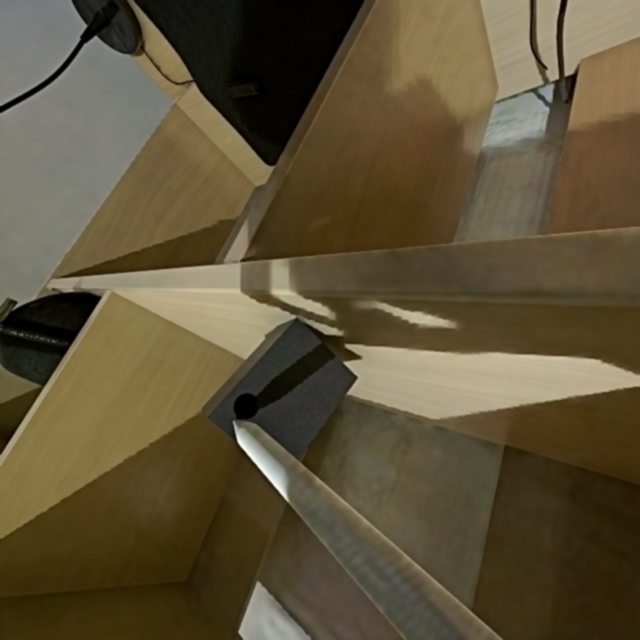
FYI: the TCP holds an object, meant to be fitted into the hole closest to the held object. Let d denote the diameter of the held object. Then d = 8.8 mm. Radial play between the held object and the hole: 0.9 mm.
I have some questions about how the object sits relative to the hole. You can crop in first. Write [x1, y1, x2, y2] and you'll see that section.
[180, 370, 280, 470]
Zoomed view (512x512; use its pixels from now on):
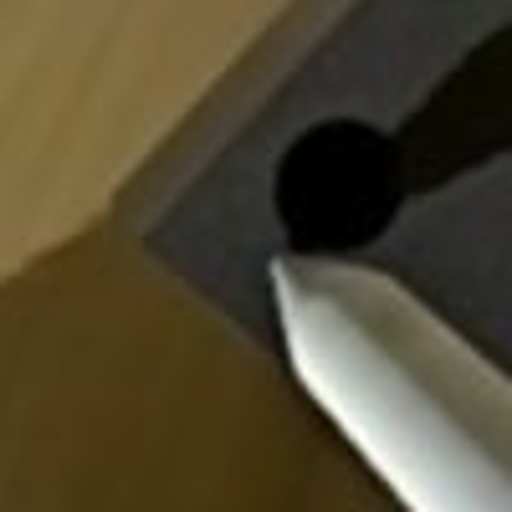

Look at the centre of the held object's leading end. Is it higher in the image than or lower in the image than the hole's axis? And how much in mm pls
lower, 5.5 mm

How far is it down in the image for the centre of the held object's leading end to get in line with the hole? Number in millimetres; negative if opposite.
-5.5

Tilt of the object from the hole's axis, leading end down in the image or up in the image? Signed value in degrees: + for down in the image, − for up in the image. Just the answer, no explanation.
-9.0

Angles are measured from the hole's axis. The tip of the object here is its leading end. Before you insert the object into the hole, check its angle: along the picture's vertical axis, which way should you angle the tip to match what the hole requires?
Down

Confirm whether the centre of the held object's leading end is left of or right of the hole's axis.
left

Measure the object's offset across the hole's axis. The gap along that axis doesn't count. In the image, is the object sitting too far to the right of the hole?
No

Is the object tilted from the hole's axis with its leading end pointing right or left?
left

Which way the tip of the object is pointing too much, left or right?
It points too much to the left.
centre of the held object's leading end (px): (281, 261)
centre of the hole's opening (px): (340, 185)
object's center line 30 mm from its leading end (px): (421, 402)
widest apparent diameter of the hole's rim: 139 px
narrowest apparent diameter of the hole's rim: 127 px
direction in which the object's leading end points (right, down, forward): [-0.52, -0.03, 0.85]

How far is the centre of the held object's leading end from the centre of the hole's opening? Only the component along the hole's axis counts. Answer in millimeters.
Unclear when looking along the axis: about 0 to 6 mm. A side view would settle it.
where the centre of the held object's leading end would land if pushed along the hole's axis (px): (279, 259)
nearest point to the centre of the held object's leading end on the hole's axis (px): (343, 187)
